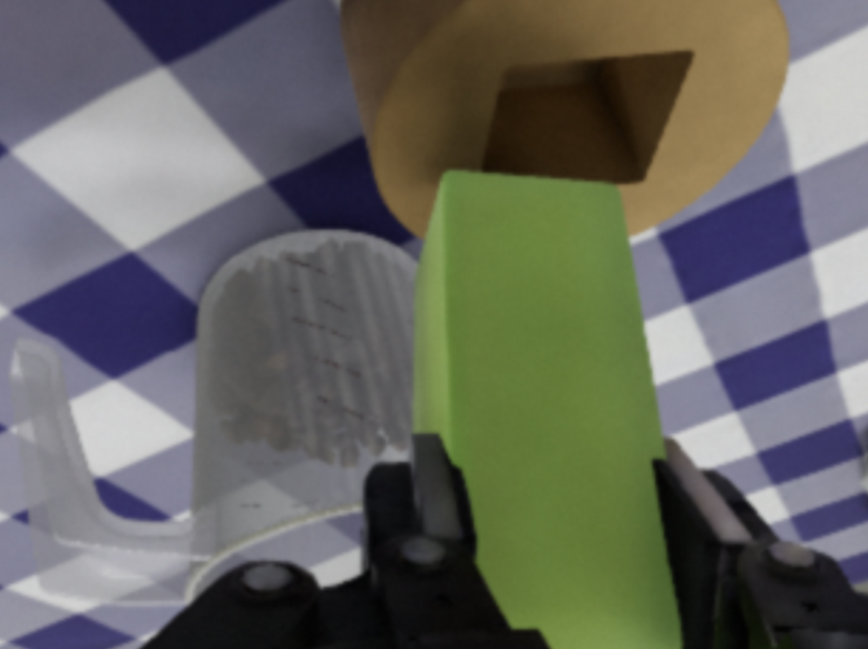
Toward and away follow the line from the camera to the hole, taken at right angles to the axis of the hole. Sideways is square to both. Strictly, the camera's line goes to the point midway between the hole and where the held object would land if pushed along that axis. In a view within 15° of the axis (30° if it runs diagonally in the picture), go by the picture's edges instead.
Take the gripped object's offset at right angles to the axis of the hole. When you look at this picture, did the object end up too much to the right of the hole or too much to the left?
left

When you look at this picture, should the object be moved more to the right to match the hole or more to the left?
right

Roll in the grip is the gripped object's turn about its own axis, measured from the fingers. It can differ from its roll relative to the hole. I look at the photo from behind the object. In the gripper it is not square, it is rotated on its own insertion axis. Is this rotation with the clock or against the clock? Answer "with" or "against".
with

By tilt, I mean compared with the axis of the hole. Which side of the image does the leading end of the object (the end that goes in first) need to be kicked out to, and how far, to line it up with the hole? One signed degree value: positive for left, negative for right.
10°

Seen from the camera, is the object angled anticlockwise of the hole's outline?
No

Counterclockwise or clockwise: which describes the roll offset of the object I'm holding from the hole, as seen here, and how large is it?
Clockwise, 5°.
